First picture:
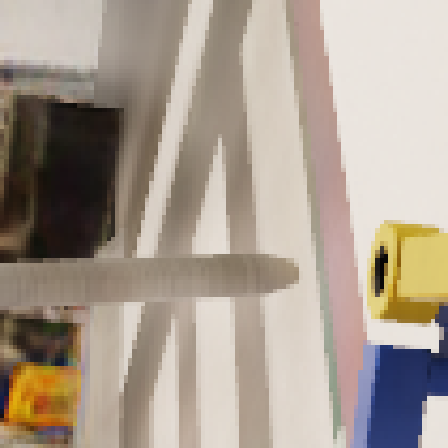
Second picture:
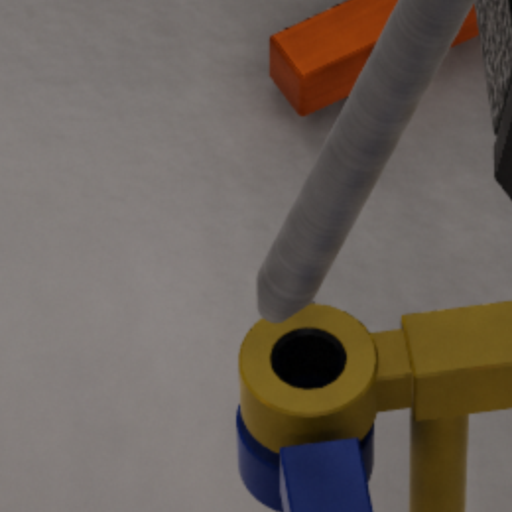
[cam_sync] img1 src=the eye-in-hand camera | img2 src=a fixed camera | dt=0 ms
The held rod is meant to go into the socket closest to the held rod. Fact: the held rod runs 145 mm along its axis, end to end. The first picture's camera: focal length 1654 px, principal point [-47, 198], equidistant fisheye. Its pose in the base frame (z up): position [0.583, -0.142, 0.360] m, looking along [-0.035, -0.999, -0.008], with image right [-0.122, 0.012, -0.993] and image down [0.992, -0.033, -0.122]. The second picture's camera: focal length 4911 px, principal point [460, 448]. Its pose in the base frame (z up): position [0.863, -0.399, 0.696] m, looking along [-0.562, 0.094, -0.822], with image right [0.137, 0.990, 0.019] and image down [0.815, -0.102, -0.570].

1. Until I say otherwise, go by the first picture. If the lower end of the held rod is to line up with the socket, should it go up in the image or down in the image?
Up
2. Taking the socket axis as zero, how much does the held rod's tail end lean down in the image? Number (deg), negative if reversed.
8
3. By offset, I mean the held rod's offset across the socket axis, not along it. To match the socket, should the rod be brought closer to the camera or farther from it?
Closer
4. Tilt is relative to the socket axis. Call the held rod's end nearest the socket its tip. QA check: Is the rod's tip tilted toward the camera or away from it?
The tip is tilted 15° away from the camera.
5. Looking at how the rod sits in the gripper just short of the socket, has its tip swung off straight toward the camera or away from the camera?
Its tip has swung 15° away from the camera.
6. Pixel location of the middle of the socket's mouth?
[379, 269]
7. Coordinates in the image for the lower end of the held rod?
[294, 273]
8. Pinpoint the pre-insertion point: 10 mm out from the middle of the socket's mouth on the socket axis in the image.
[311, 261]
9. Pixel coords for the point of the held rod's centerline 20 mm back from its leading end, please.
[163, 278]
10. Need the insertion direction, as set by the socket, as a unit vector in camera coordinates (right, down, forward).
[0.99, 0.12, 0.01]
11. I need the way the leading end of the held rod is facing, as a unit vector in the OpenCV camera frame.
[0.97, -0.02, 0.26]
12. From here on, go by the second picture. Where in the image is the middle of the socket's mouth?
[308, 358]
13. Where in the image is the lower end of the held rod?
[273, 307]
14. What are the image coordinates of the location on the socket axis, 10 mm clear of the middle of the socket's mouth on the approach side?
[307, 298]
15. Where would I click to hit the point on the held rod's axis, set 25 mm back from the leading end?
[340, 181]
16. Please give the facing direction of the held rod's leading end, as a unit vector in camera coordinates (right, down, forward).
[-0.28, 0.45, 0.85]
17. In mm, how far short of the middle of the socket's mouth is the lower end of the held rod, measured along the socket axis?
11 mm
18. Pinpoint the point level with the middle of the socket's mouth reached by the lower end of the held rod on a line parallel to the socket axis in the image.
[275, 376]
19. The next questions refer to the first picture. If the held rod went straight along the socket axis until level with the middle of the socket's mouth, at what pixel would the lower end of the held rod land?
[371, 282]
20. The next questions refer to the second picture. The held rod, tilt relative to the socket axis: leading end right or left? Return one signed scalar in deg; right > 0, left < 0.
-15
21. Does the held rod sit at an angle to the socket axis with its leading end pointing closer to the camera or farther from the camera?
Farther
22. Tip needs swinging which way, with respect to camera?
Toward the camera.
